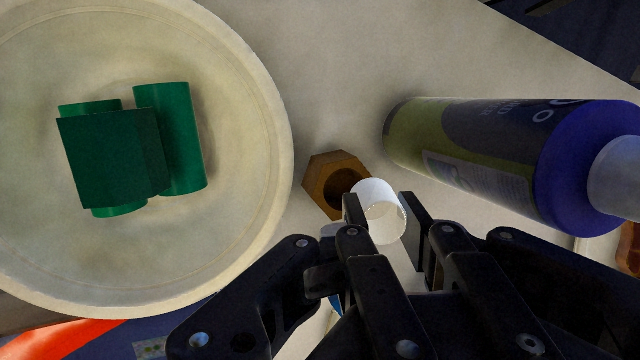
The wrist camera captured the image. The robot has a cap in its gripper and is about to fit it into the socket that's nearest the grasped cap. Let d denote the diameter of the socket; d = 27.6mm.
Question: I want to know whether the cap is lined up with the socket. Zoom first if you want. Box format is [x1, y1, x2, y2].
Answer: [270, 100, 400, 230]
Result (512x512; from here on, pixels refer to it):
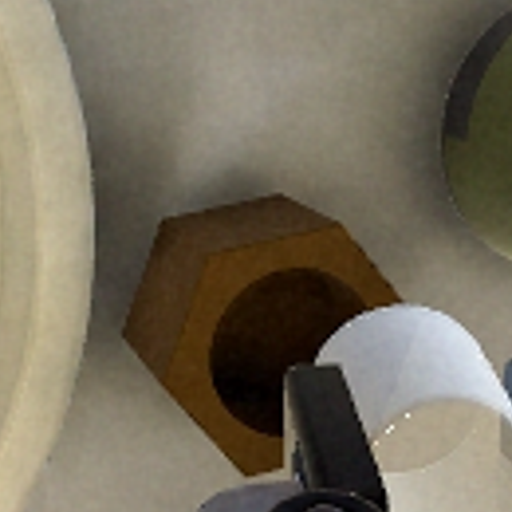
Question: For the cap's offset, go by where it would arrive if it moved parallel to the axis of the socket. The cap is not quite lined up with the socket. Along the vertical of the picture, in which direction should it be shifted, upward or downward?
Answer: Downward
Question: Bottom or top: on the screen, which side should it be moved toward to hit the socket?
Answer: bottom
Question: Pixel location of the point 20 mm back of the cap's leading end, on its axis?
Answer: (427, 447)
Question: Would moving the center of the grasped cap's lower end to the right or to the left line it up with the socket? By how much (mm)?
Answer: 3 mm left
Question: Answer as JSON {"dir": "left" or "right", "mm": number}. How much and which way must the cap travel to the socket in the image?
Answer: {"dir": "left", "mm": 3}
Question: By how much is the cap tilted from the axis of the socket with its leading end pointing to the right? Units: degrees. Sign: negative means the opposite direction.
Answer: 12.5
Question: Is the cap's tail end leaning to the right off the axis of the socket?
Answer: No
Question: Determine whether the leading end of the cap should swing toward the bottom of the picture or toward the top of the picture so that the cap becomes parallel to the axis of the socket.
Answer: Down
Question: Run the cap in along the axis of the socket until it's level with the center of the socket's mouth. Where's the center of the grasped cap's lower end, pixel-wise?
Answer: (312, 329)
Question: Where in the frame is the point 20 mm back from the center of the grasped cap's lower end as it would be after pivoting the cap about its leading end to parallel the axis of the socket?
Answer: (463, 440)
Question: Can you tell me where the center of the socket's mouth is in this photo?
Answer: (294, 353)
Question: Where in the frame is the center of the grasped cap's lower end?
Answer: (398, 392)
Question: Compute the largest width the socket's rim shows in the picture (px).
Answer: 175
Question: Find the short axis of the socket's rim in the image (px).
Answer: 159
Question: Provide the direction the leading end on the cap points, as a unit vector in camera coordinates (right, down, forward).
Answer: [-0.04, -0.28, 0.96]
